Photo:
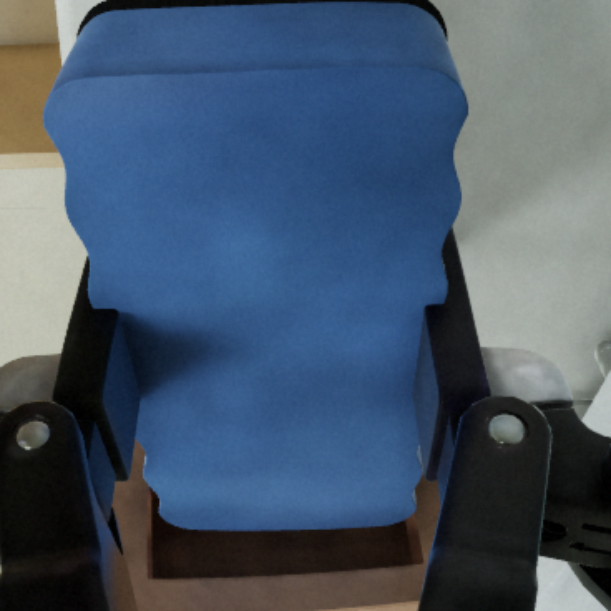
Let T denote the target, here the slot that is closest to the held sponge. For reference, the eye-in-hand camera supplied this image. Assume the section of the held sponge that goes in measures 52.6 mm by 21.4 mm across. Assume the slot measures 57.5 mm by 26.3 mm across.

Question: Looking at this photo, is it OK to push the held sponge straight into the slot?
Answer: Not yet. Tilt the held sponge's rear end 4.5 degrees right, pivoting on its leading end. Twist it 4.7 degrees counterclockwise, as seen from its rear end. Shift the held sponge 7.0 mm toward the camera. Then slide it straight in.

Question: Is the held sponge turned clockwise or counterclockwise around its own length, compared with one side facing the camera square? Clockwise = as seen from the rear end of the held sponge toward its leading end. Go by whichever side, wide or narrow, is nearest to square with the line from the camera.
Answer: clockwise
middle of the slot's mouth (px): [282, 520]
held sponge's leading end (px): [290, 488]
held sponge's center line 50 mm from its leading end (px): [277, 333]
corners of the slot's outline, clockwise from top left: [147, 473], [405, 461], [427, 563], [145, 580]
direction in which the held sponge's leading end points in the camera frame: [0.01, 0.79, 0.61]
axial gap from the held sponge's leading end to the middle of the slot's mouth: 2.2 mm
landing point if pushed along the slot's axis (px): [289, 493]
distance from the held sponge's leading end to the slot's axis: 7.1 mm
